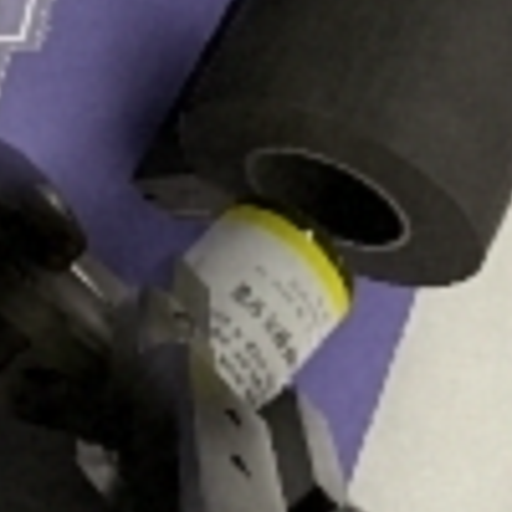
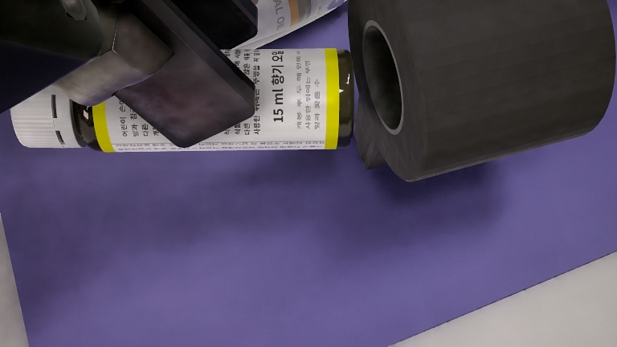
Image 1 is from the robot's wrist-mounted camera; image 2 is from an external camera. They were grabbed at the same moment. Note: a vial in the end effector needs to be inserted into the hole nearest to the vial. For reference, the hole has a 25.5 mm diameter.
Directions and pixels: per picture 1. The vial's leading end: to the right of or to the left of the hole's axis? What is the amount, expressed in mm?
Left, 0.5 mm
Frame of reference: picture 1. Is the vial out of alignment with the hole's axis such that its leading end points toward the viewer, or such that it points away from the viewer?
Away
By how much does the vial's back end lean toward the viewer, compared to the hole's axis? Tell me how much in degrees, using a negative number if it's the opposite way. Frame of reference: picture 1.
8
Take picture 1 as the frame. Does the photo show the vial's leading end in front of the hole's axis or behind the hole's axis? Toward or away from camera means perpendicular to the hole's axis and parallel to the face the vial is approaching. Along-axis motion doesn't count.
Behind
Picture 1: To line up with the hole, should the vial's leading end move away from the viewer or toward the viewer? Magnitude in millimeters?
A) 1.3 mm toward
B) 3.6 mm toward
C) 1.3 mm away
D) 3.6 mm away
B
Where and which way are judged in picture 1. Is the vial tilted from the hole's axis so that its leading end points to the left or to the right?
Right
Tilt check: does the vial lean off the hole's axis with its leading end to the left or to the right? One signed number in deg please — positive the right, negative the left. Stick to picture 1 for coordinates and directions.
13
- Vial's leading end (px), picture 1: (296, 250)
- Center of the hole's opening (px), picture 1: (325, 200)
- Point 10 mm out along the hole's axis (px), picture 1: (298, 254)
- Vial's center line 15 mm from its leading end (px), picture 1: (237, 316)
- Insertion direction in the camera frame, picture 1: [0.44, -0.85, 0.29]
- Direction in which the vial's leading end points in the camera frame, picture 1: [0.62, -0.67, 0.40]
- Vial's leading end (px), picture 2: (350, 98)
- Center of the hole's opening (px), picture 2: (381, 78)
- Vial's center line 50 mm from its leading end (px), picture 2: (140, 99)
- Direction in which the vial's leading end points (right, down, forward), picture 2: [1.00, -0.01, 0.04]
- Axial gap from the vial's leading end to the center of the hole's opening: 8.1 mm
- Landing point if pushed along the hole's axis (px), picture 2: (382, 91)
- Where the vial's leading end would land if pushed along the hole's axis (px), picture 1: (318, 207)
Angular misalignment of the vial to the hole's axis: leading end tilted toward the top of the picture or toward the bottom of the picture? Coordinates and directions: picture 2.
Down
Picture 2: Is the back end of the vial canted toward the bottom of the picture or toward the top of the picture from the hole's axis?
Up
